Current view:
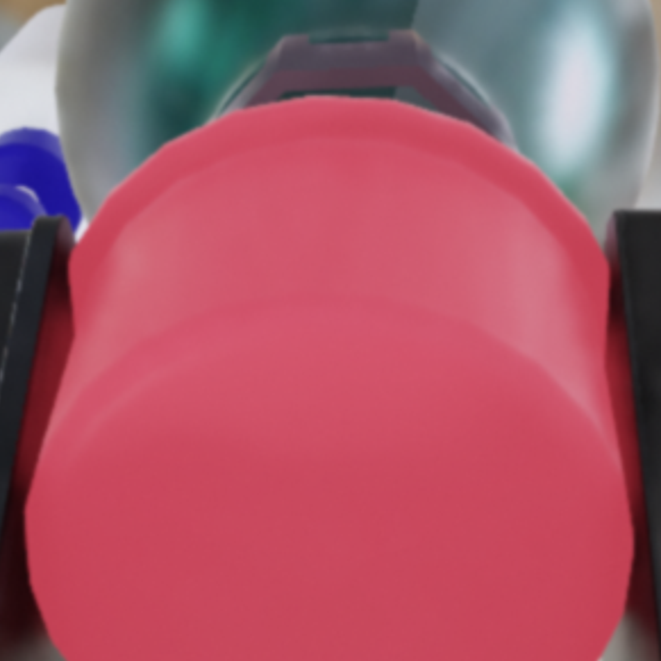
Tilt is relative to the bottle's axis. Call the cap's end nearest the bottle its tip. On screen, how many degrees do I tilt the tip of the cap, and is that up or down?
12°, down

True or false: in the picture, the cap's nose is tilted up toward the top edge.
True

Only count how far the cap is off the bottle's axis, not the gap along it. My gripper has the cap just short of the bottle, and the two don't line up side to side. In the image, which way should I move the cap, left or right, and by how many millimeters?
Right, 0.7 mm

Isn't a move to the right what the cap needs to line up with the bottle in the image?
Yes

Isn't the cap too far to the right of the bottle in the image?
No
